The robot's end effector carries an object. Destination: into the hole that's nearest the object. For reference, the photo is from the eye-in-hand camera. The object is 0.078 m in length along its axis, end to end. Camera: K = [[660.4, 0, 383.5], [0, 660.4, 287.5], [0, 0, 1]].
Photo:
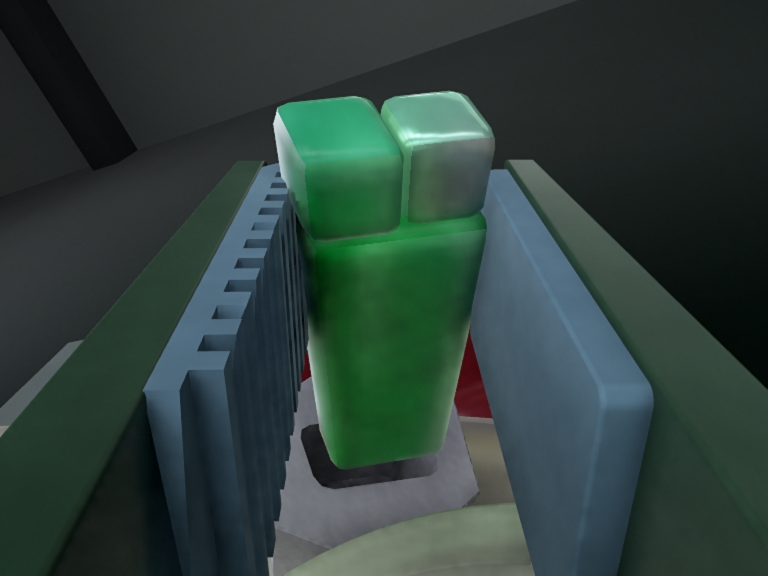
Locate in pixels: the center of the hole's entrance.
(369, 450)

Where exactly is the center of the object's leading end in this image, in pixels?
(380, 441)

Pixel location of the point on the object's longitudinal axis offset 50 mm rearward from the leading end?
(391, 288)

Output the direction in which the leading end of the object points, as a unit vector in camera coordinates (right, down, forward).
[-0.03, 0.59, 0.81]

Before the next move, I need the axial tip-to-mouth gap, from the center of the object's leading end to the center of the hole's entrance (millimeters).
3 mm

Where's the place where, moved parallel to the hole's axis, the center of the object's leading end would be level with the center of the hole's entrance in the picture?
(378, 447)

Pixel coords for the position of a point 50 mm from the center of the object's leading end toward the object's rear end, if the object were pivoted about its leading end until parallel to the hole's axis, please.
(430, 290)

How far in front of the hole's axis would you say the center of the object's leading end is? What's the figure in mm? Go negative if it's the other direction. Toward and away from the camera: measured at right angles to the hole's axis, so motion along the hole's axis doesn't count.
-1

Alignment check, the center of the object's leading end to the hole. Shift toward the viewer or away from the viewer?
toward
